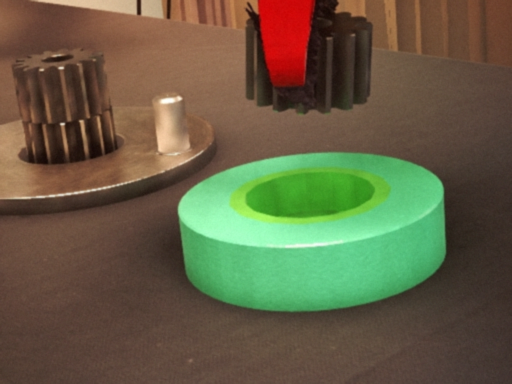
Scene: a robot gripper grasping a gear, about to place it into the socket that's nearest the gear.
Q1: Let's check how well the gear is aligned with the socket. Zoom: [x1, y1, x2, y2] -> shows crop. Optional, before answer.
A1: [200, 40, 470, 310]
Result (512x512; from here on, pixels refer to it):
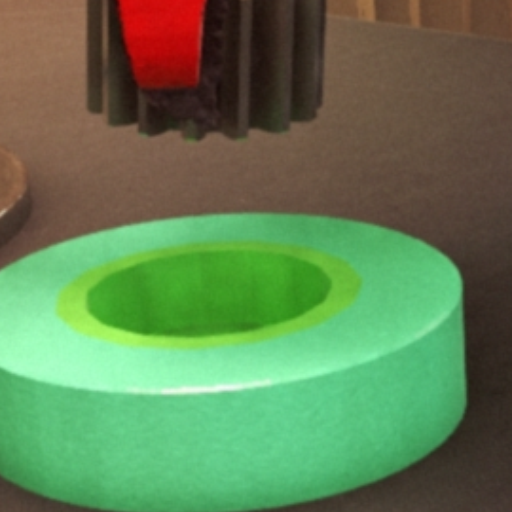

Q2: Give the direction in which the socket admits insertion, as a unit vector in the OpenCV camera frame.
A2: [0.09, 0.94, 0.34]

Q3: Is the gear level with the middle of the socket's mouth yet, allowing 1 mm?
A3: No

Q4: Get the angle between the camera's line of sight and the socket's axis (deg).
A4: 70°

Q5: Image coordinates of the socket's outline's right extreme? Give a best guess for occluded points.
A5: [332, 281]

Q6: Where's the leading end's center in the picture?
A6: [203, 105]

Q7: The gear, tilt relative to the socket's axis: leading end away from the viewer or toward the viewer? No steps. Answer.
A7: Away

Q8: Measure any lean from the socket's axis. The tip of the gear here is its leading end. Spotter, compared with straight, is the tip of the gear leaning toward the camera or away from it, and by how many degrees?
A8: Away from the camera, 2°

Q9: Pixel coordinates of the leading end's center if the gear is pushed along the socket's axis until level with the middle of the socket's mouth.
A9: [218, 290]

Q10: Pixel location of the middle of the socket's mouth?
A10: [207, 291]

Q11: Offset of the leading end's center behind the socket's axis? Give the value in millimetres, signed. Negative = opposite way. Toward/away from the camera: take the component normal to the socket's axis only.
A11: -0.2

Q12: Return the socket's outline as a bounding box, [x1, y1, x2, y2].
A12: [85, 250, 332, 336]

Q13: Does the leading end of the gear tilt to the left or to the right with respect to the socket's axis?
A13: Left

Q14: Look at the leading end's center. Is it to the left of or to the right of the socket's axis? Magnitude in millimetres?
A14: Right, 2.0 mm

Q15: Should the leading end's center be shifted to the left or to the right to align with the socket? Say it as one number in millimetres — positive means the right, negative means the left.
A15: -2.0

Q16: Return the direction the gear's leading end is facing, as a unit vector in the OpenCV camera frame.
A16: [0.00, 0.93, 0.38]

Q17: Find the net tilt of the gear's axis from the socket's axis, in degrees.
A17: 6°
